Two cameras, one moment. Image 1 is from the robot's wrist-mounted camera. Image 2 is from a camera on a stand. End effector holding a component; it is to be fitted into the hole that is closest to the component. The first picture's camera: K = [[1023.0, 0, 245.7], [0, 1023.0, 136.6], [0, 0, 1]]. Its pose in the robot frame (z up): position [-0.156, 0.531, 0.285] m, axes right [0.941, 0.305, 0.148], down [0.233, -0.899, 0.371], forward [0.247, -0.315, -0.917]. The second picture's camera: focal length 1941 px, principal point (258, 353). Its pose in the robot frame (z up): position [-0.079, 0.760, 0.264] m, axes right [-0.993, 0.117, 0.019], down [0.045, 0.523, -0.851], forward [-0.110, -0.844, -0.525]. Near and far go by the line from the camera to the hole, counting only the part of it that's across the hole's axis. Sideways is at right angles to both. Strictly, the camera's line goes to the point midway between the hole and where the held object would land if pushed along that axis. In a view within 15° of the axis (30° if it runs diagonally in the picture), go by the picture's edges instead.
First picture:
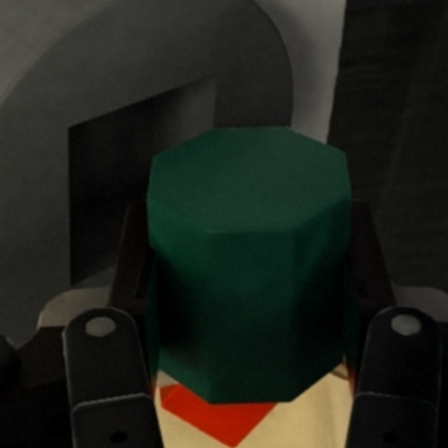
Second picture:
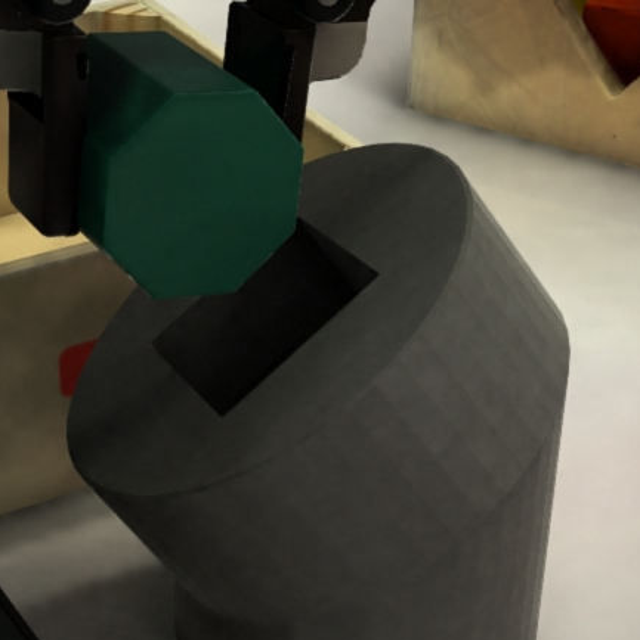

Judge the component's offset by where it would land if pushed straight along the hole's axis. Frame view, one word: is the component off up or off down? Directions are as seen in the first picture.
down
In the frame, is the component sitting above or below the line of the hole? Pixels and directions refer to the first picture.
Below
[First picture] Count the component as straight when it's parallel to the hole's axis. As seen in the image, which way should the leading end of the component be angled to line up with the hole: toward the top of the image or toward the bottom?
top
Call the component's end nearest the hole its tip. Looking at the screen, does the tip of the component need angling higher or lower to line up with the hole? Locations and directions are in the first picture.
Higher
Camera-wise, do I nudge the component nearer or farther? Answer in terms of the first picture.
farther
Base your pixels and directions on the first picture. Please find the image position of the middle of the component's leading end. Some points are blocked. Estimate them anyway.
(185, 225)
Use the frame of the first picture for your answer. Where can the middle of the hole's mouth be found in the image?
(143, 179)
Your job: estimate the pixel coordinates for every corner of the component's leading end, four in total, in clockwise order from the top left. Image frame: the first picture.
(145, 157), (215, 125), (219, 284), (156, 322)
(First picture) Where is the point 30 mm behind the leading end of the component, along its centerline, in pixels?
(292, 285)
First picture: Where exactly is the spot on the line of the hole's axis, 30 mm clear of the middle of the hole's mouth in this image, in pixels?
(232, 247)
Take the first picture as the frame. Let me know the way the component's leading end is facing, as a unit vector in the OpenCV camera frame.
[-0.71, -0.32, 0.62]
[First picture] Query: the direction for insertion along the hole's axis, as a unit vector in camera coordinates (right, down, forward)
[-0.66, -0.44, 0.61]
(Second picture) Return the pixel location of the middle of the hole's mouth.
(259, 310)
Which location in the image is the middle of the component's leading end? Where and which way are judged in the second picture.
(219, 224)
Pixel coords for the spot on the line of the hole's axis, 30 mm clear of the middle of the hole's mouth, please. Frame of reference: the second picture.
(168, 198)
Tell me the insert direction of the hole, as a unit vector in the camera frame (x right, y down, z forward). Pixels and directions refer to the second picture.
[0.56, 0.67, 0.49]
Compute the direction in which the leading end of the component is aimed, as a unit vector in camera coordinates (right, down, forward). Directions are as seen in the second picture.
[0.56, 0.59, 0.59]
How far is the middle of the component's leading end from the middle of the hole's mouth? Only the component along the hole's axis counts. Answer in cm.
1.97 cm
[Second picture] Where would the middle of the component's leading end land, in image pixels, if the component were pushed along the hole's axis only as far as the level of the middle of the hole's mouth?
(278, 297)
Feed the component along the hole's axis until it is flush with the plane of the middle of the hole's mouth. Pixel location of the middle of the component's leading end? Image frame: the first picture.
(128, 181)
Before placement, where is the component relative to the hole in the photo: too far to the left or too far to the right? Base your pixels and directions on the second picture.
It's too far to the right.
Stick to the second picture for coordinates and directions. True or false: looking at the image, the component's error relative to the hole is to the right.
True
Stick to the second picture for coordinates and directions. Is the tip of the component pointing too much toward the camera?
No
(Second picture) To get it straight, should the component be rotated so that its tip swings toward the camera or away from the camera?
Toward the camera
